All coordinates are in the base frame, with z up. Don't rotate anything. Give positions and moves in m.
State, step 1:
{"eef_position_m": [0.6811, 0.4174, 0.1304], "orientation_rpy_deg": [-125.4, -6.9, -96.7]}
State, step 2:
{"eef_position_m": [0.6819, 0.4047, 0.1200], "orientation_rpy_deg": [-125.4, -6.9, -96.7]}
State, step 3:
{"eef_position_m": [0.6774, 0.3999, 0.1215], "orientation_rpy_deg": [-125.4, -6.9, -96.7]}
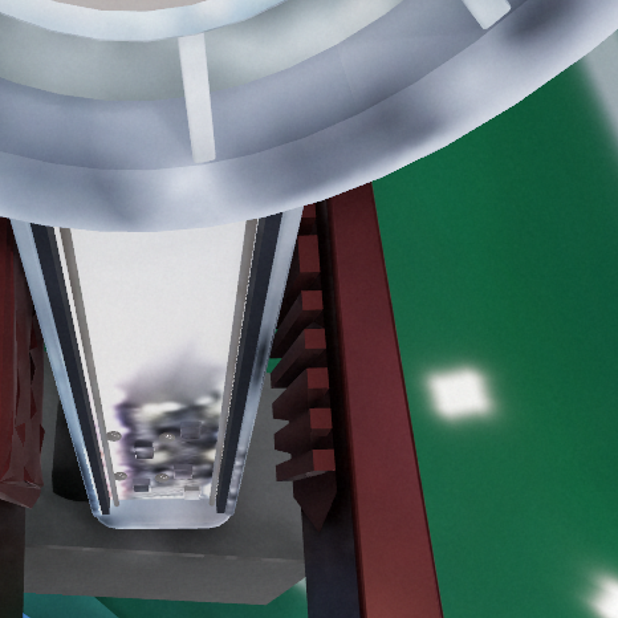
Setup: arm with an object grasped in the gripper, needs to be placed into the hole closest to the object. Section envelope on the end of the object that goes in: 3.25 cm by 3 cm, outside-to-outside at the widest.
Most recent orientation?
[-125.4, -6.9, -96.7]
